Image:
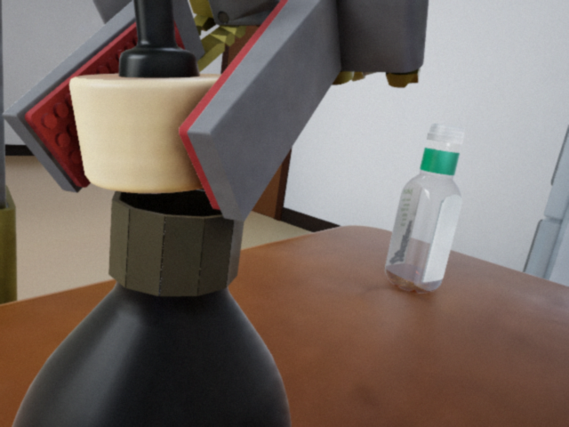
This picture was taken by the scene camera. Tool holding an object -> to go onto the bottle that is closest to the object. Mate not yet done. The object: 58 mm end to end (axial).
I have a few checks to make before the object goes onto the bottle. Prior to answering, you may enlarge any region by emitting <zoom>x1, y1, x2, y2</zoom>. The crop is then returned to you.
<zoom>0, 0, 350, 350</zoom>
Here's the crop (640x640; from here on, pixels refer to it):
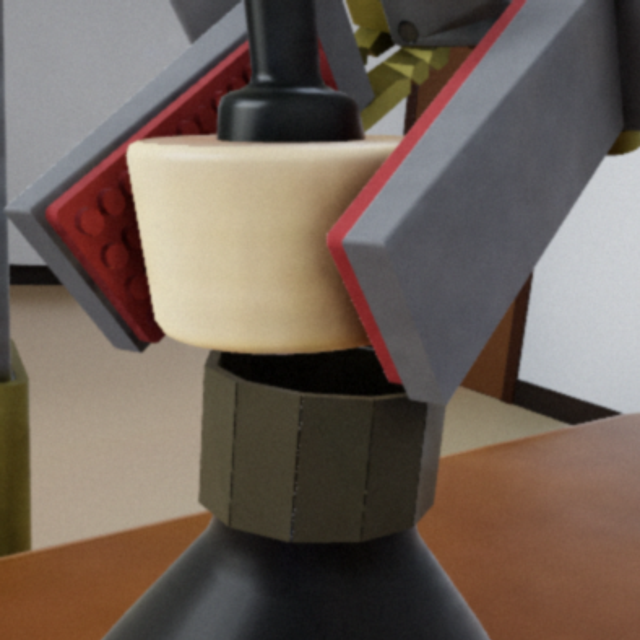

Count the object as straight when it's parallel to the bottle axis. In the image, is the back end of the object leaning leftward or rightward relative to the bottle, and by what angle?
Leftward, 9°

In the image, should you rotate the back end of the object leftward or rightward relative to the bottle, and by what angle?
Rightward, 9°

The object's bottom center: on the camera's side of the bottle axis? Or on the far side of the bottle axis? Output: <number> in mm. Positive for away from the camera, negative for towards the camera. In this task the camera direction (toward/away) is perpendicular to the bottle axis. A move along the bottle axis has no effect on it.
2

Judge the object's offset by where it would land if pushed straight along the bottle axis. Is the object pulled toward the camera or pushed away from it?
pushed

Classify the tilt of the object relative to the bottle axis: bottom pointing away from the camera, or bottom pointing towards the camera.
away

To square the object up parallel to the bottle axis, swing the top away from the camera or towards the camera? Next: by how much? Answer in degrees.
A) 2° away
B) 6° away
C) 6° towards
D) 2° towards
B

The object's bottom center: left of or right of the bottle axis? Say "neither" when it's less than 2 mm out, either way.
left

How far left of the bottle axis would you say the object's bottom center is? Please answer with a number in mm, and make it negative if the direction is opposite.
3
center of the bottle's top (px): (331, 366)
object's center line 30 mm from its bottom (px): (286, 69)
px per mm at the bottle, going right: 7.6
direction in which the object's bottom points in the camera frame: [-0.01, 0.93, 0.36]
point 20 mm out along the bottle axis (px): (344, 215)
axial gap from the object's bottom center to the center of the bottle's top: 7 mm
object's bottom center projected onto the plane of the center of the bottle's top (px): (306, 360)
